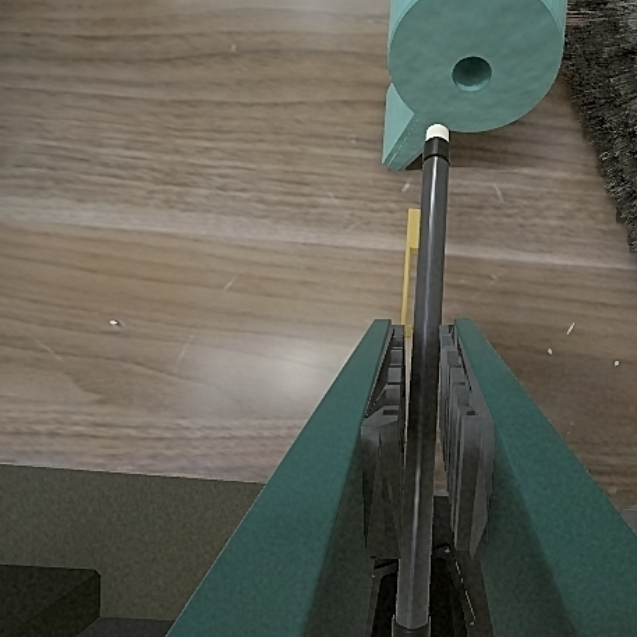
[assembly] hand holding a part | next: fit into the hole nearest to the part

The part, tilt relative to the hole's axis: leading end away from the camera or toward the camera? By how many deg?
10 degrees away
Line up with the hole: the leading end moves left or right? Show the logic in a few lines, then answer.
Leading end at (437, 131), hole at (471, 74)
Gap along the axis ≈ 15.8 mm
Pushed straight in, it lands at (441, 72)
Its miss has a component of 29.9 px left
Scale that way ≈ 3.66 px/mm
Offset = 29.9 / 3.66 = 8.2 mm
Answer: Right
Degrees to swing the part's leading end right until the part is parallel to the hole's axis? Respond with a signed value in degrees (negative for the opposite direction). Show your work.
Leading end at (437, 131)
50 mm back along its center line: (428, 306)
If it were straight, that would be at (424, 313)
The difference has a component of 4.4 px right
At about 3.74 px/mm, that's 4.4 / 3.74 = 1.2 mm
Its rear end leans asin(1.2 / 50) = 1° that way, so its leading end points left
Answer: 1
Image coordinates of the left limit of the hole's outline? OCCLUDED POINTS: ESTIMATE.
(451, 74)
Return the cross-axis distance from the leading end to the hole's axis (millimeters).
8.2
